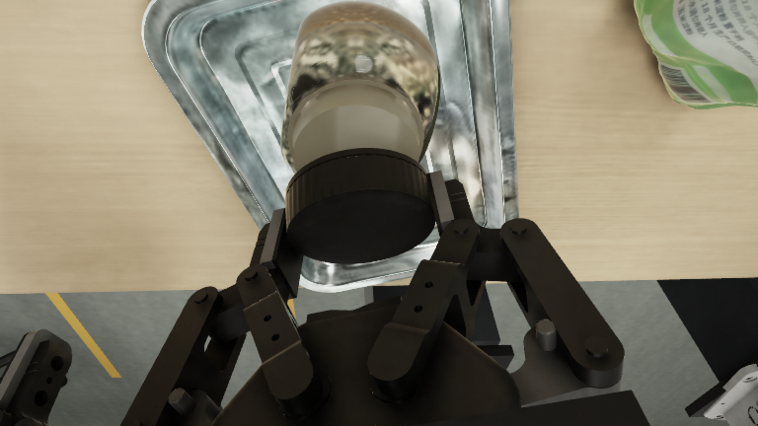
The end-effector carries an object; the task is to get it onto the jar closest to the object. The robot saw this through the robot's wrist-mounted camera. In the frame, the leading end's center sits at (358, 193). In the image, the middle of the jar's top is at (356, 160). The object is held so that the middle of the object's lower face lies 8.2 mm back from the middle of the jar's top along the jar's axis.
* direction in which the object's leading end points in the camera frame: [-0.13, -0.85, 0.52]
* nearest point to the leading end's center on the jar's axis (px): (357, 172)
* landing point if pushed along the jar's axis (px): (357, 181)
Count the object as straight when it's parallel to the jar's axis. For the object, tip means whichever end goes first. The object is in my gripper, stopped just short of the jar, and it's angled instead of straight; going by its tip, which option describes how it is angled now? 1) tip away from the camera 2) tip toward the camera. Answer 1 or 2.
2
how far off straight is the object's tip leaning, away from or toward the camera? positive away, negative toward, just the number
-14°
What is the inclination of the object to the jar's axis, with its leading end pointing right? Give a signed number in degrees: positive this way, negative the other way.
-4
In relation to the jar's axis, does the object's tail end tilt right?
yes
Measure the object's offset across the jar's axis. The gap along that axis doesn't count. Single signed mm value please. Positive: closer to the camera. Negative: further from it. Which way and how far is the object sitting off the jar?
-12.4
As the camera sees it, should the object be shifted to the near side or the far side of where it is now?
the near side
